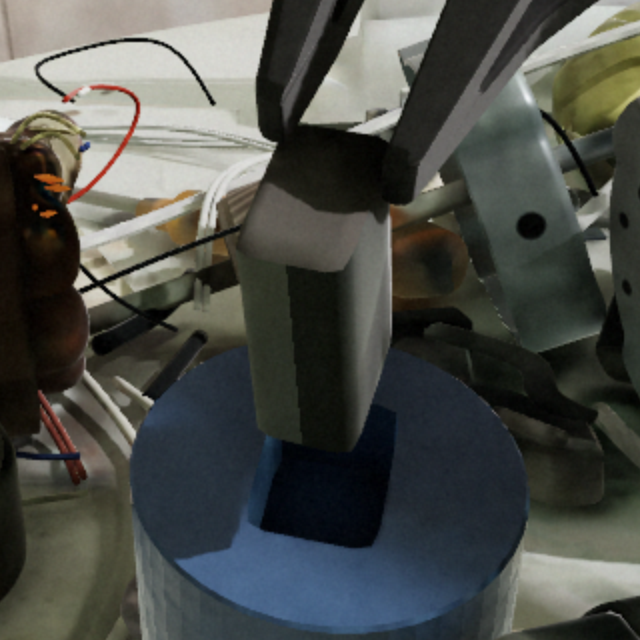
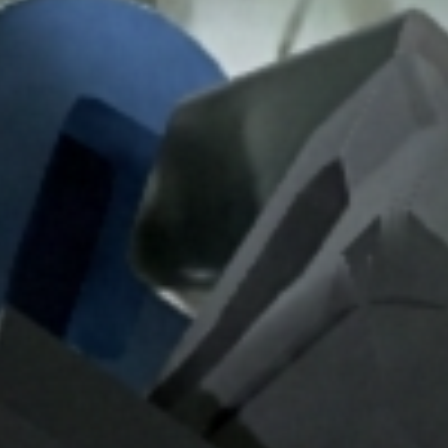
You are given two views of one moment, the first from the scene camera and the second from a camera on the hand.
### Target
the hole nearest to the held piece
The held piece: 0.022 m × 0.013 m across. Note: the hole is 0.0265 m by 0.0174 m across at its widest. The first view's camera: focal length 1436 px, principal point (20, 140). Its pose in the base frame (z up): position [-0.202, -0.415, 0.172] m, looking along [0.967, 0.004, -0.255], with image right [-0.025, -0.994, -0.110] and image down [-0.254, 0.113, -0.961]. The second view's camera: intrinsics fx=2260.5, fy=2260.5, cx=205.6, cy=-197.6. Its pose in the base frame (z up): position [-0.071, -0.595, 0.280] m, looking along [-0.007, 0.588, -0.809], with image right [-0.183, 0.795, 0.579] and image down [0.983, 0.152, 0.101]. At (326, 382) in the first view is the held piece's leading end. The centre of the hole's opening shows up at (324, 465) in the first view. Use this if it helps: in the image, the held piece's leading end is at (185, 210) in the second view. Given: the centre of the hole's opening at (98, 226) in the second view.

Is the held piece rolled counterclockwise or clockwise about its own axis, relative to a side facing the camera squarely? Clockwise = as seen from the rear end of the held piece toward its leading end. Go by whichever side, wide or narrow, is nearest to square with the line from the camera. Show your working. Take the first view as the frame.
Across its leading end, its midline runs from (278, 371) to (376, 394)
Square to the camera, that would run from (276, 384) to (377, 381)
So it's rolled about 18° clockwise
So: Clockwise
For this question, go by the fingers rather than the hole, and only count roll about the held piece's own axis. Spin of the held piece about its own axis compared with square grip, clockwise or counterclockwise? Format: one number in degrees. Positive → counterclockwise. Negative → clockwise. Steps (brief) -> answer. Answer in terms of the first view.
Across its leading end, its midline runs from (278, 371) to (376, 394)
Square in the fingers, that would run from (279, 367) to (374, 397)
So it's rolled about 5° counterclockwise
So: +5
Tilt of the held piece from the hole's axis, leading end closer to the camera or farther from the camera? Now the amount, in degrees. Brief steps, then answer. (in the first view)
If it were straight, the held piece would be seen about 46° from end-on
It's seen about 37° from end-on
Its rear end leans 46 - 37 = 9° closer to the camera, so its leading end points farther from the camera
So: Farther, 9 degrees
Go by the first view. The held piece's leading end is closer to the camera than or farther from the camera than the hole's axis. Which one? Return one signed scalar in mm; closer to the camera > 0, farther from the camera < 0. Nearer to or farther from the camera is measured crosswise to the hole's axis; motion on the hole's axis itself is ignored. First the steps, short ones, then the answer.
The first view: leading end at (326, 382), hole at (324, 465)
The second view: leading end at (185, 210), hole at (98, 226)
Let g be the gap along the axis, d the offset away from the first view's camera, and s the offset to the right in the first view
s ≈ -0.1 mm
In the first view it looks 10.6 mm out along the axis: 0.68 g + 0.73 d = 10.6
In the second view it looks 9.3 mm out along the axis: 0.58 g - 0.33 d - 0.75 s = 9.3
Solving: g = 15.8 mm, d = -0.2 mm
So: +0.2
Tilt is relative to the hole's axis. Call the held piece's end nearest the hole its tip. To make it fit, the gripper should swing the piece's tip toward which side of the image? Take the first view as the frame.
Left
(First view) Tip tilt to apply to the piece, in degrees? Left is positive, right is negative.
+3°
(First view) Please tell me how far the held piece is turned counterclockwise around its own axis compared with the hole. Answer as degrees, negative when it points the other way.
-6
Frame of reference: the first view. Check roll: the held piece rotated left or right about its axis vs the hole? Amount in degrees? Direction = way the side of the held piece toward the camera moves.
Left, 6 degrees
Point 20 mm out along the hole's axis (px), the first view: (327, 357)
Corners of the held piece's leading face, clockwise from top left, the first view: (301, 309), (397, 329), (354, 463), (252, 438)
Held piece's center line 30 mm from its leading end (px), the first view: (316, 226)
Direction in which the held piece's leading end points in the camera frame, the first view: [0.18, 0.72, 0.67]
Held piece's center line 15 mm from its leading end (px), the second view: (283, 176)
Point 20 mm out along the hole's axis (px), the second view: (208, 210)
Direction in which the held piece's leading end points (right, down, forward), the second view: [-0.67, 0.35, 0.65]
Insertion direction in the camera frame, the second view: [-0.61, 0.23, 0.76]
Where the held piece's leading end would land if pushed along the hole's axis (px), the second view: (99, 223)
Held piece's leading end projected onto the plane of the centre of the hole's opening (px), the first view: (323, 467)
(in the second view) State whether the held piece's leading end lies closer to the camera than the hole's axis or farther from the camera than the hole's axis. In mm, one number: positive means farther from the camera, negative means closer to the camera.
+0.2
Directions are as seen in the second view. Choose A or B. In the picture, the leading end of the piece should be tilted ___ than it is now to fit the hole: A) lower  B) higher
B
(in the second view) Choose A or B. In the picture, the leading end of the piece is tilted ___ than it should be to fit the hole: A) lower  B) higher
A
